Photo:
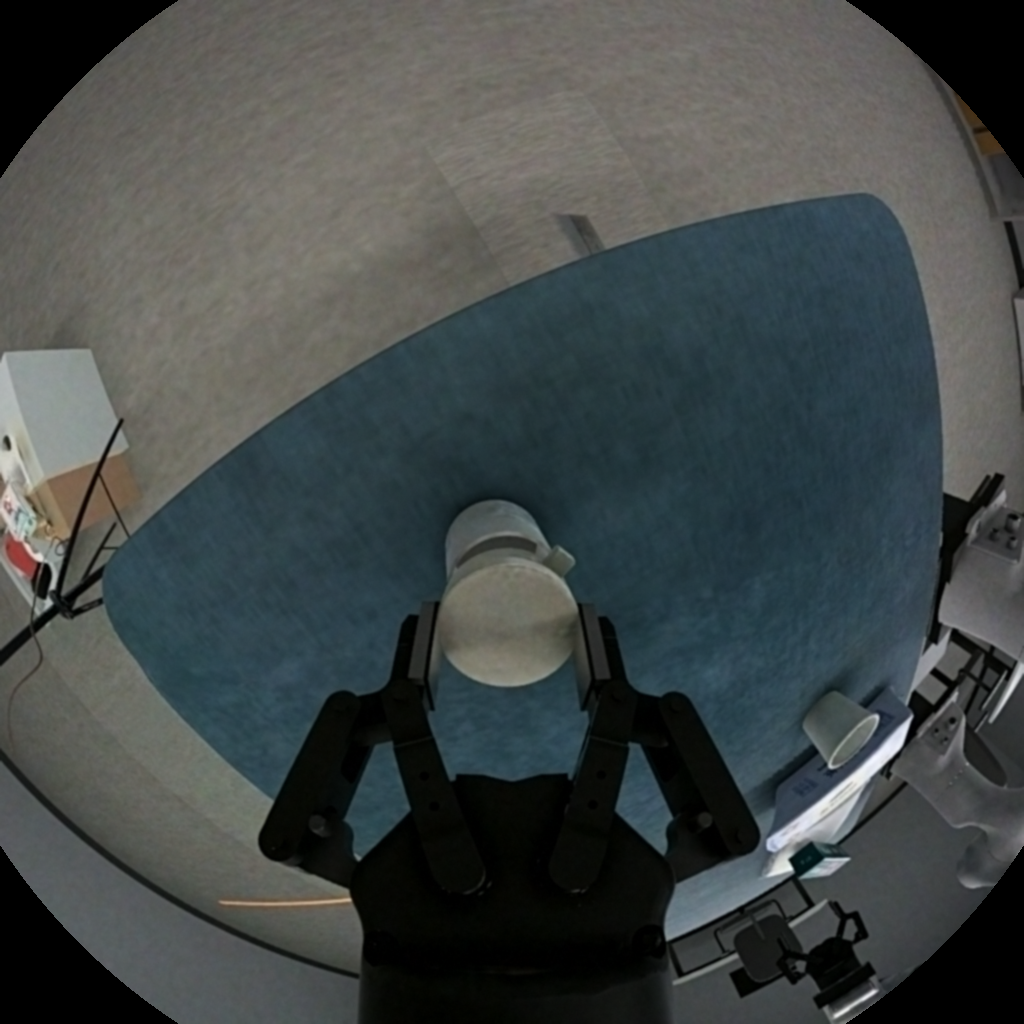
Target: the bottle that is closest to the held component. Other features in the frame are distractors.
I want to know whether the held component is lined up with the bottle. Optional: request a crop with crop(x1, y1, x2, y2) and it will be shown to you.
crop(400, 490, 600, 690)
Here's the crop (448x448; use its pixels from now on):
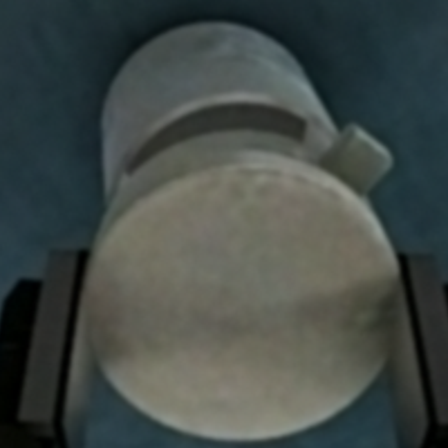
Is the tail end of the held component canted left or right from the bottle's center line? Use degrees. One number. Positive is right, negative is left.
-6
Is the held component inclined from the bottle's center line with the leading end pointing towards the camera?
No
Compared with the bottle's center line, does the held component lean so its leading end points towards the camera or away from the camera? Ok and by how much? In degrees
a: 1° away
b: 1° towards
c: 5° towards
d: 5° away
d
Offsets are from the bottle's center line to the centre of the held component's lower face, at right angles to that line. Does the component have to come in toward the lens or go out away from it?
in
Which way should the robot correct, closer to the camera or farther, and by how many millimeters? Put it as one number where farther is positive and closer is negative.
-7 mm
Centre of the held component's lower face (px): [239, 263]
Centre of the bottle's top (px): [235, 213]
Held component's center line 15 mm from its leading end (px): [242, 304]
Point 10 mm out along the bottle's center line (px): [242, 239]
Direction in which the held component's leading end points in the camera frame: [-0.03, -0.25, 0.97]
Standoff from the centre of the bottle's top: 6 mm
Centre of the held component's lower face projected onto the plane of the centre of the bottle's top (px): [235, 248]
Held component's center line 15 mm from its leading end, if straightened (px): [252, 307]
